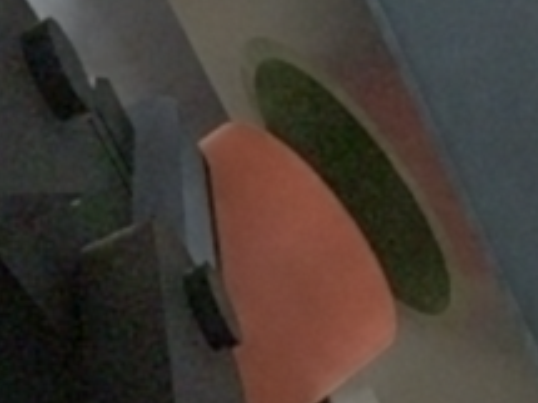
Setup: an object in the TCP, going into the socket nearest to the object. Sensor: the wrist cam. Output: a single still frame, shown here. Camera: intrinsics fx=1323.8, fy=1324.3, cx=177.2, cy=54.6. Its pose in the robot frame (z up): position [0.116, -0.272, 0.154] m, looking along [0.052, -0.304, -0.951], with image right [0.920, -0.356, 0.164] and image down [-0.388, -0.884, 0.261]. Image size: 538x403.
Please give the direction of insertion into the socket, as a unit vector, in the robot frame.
[0.96, 0.10, -0.24]

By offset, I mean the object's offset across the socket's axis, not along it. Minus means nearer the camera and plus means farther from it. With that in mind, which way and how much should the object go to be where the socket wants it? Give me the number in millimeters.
-9.7 mm

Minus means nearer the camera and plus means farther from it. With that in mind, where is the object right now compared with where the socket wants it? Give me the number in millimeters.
+9.7 mm

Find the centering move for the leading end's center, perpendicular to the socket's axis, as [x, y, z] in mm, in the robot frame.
[1.3, 5.8, 7.8]

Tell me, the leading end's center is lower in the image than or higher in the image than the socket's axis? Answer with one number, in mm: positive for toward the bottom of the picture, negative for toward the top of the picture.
1.2

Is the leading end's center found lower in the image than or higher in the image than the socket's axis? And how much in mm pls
Lower, 1.2 mm

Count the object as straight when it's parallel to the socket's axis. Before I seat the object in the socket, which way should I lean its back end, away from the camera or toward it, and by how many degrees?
Away from the camera, by 4 degrees.

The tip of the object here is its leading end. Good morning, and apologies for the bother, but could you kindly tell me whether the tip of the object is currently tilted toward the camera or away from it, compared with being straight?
Away

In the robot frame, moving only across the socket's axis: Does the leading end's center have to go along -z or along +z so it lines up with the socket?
+z

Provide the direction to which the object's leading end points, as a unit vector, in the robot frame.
[0.95, 0.08, -0.31]

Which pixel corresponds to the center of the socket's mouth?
(346, 187)

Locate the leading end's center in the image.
(304, 233)

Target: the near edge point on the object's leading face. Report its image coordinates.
(344, 206)

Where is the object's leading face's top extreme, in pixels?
(224, 125)

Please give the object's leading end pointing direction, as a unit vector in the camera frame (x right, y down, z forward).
[0.79, -0.52, 0.32]

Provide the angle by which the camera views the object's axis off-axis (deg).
71°

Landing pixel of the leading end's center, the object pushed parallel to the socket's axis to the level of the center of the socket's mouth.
(329, 216)

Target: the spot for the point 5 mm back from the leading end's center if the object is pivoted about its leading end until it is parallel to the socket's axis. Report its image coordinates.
(261, 264)
